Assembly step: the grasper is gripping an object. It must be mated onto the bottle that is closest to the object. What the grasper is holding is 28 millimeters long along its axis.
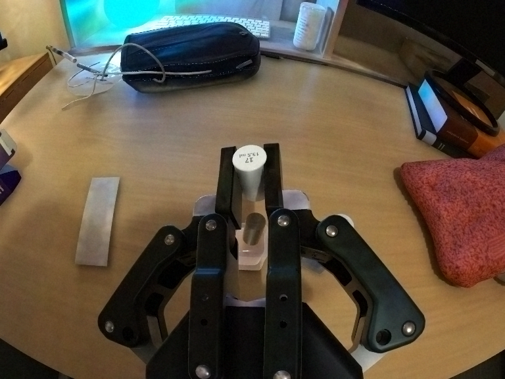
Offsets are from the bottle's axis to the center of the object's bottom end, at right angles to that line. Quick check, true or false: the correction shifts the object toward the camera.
True
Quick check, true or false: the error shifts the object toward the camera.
False
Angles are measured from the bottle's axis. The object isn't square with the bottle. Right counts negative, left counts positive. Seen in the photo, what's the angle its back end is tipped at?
14°
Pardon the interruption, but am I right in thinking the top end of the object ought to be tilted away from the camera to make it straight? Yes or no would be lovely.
Yes
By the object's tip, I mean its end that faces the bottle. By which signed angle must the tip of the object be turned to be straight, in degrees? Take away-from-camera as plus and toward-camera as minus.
-5°
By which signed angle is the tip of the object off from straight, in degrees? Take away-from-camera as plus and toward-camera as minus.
+5°
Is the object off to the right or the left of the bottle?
It's off to the left.
